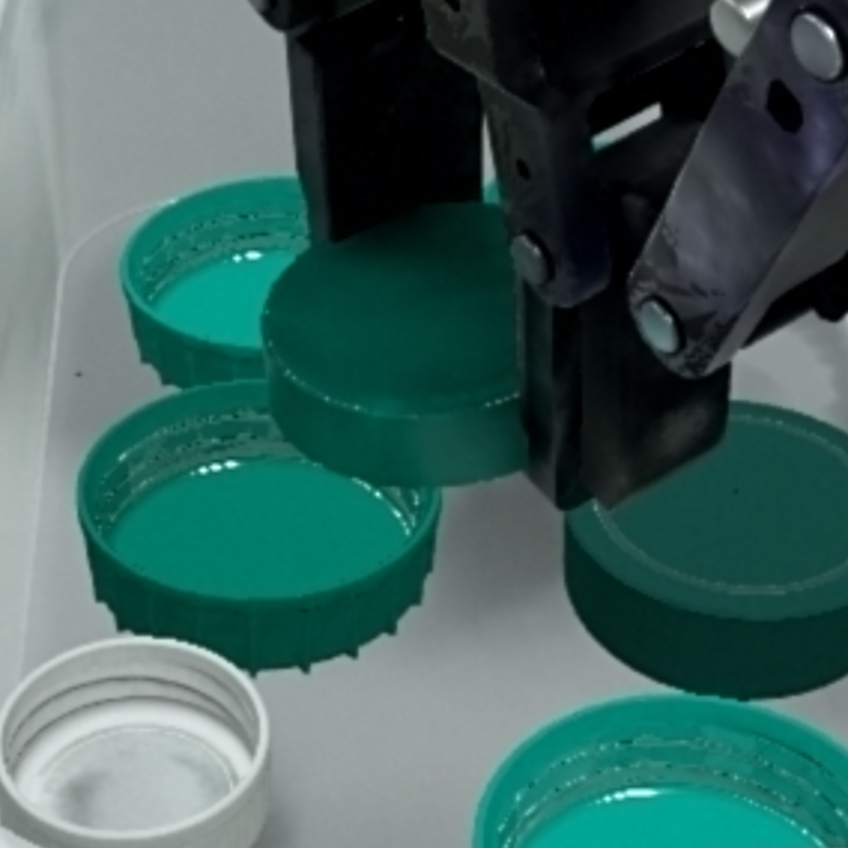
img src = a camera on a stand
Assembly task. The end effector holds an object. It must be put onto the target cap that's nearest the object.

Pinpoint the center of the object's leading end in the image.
x=445, y=371
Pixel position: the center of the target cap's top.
x=259, y=480
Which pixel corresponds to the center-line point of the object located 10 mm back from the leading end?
x=436, y=303
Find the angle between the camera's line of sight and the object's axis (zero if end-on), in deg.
52°
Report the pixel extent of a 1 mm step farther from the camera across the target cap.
5.5
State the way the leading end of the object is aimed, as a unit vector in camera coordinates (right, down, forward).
[0.12, 0.82, 0.56]
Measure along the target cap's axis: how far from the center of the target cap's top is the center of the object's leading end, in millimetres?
4 mm
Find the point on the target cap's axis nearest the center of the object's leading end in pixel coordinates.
x=258, y=448
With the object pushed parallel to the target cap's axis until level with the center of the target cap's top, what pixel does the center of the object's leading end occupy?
x=444, y=402
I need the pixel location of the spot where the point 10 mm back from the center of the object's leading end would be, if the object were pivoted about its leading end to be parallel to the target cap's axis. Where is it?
x=447, y=299
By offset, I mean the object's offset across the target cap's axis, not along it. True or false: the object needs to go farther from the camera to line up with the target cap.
False
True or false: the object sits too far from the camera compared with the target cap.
True
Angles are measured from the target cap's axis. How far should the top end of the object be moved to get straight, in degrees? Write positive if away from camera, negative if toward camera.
+3°
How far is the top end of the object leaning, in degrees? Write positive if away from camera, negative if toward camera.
-3°
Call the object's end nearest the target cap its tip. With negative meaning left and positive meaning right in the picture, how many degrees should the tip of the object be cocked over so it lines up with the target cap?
-7°
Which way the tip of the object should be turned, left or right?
It should be turned to the left.
